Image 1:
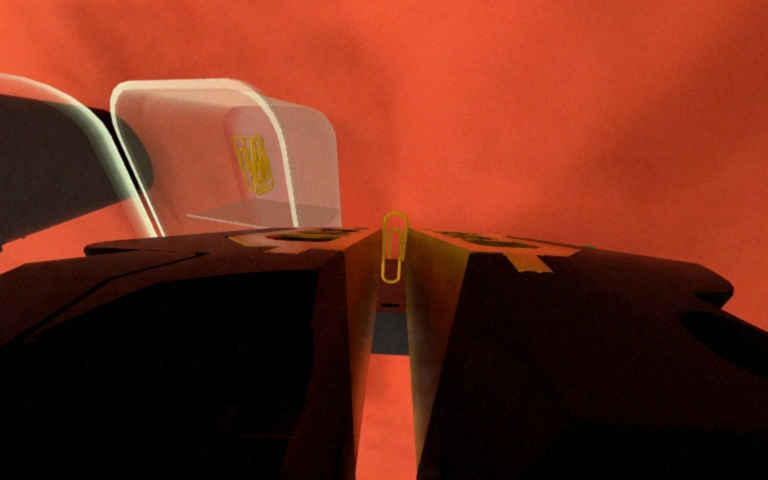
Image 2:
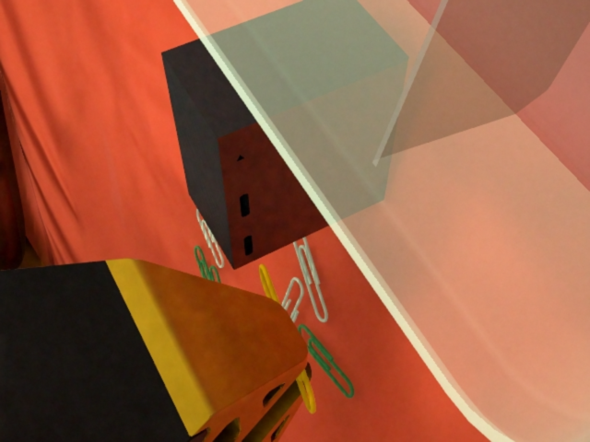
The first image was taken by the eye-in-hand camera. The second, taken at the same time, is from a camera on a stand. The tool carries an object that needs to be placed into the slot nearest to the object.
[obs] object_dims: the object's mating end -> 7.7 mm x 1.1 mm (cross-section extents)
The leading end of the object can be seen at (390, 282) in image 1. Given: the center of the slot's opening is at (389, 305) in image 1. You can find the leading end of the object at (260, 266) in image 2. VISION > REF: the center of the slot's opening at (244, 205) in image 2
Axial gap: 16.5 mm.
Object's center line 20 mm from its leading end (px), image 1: (392, 245)
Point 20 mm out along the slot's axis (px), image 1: (390, 270)
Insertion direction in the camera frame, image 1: [-0.01, 0.89, 0.45]
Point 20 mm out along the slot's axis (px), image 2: (285, 269)
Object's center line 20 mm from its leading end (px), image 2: (290, 344)
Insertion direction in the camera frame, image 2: [-0.49, -0.72, 0.49]
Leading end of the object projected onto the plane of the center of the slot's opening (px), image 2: (227, 213)
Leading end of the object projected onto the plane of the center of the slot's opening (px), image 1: (389, 312)

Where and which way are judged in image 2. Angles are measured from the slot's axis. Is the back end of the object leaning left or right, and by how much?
Left, 10°

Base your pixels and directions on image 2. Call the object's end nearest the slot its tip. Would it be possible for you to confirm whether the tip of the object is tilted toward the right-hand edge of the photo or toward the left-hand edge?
It is tilted toward the right-hand edge.

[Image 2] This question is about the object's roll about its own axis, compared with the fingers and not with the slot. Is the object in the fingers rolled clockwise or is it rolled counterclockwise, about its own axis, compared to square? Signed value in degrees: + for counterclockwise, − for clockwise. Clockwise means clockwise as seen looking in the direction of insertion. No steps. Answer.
-2

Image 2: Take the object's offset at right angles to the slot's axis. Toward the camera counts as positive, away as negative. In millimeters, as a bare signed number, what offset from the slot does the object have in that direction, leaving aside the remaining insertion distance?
1.1

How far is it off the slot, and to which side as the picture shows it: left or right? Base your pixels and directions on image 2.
4.3 mm to the left

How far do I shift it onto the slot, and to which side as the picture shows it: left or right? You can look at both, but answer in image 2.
4.3 mm to the right
